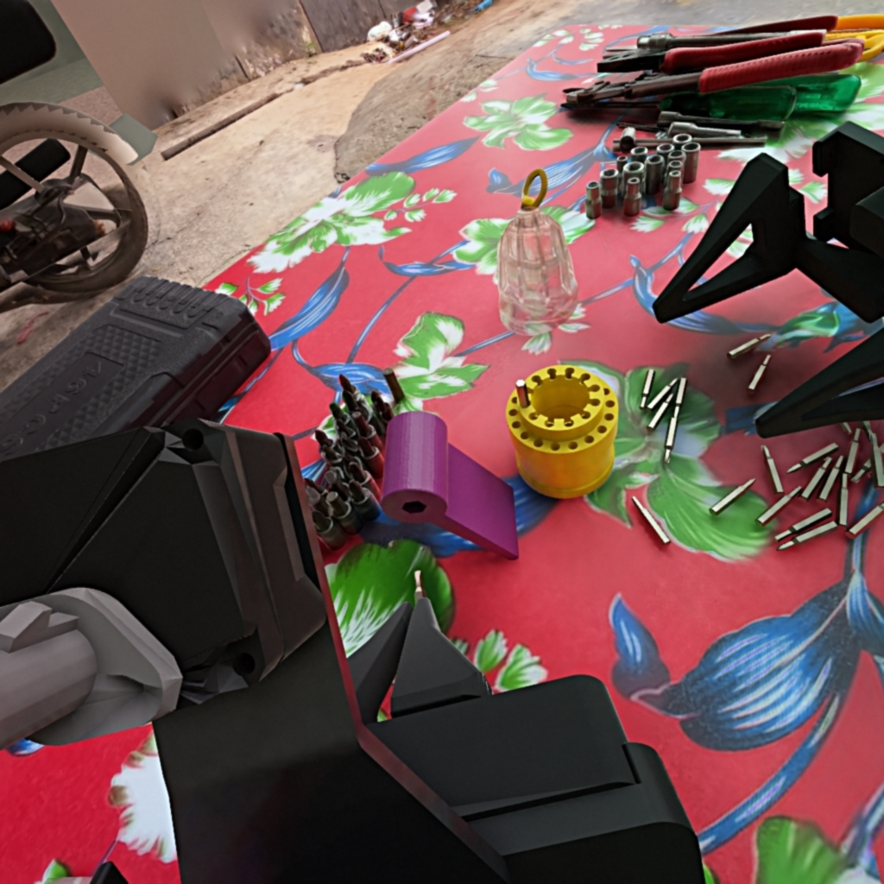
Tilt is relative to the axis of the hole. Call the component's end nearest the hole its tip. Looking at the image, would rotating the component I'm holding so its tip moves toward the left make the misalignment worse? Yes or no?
Yes
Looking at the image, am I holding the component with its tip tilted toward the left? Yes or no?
Yes
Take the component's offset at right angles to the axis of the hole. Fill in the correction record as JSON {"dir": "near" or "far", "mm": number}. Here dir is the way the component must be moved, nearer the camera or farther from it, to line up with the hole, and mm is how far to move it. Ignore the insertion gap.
{"dir": "near", "mm": 3}
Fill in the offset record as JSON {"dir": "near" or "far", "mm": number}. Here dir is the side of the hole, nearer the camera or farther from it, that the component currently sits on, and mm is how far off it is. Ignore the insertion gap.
{"dir": "far", "mm": 3}
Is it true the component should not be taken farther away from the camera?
Yes
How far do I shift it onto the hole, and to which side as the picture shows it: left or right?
2 mm to the left
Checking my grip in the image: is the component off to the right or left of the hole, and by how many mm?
Right, 2 mm
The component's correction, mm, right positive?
-2 mm
